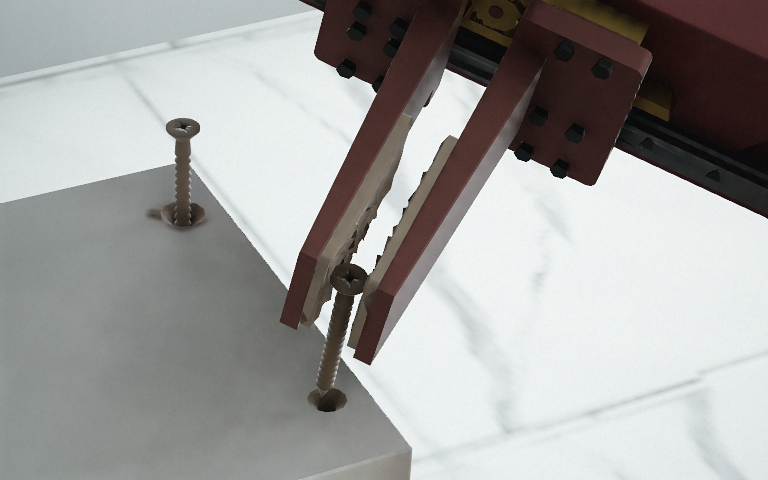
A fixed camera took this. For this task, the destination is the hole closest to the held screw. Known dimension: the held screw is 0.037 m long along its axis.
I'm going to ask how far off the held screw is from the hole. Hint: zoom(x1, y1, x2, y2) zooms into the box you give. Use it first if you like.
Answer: zoom(210, 260, 430, 480)
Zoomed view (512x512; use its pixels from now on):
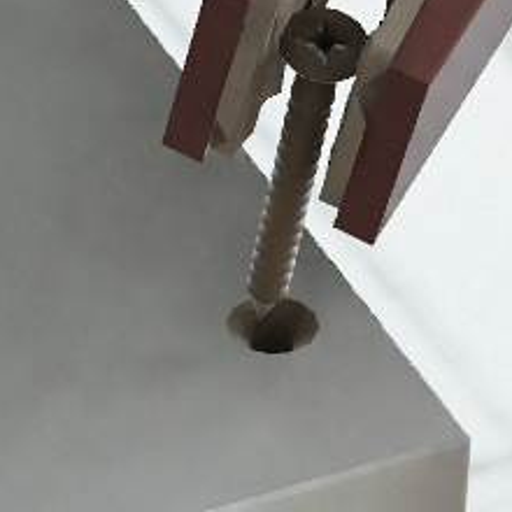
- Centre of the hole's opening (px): (272, 324)
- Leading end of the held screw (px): (258, 321)
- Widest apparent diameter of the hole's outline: 78 px
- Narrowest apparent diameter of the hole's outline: 49 px
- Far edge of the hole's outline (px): (273, 300)
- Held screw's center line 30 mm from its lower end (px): (312, 94)
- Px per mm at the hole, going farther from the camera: 7.6
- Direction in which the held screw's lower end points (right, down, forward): [-0.16, 0.64, 0.75]
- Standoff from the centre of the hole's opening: 2.0 mm
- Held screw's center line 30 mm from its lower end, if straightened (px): (272, 26)
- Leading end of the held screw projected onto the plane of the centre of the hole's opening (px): (258, 339)
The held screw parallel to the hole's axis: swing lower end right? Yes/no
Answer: Yes
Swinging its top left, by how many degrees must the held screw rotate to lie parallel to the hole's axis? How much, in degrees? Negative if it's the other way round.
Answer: 7
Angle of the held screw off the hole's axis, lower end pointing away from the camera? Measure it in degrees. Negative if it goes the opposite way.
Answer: 14
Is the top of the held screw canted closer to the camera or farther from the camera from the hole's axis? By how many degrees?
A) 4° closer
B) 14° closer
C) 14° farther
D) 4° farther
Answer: B
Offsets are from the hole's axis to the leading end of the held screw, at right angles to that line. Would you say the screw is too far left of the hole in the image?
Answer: Yes
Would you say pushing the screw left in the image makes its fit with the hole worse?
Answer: Yes
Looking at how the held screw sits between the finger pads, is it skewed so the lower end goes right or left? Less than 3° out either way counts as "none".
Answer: Right
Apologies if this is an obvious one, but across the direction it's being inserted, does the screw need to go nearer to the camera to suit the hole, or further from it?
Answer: further
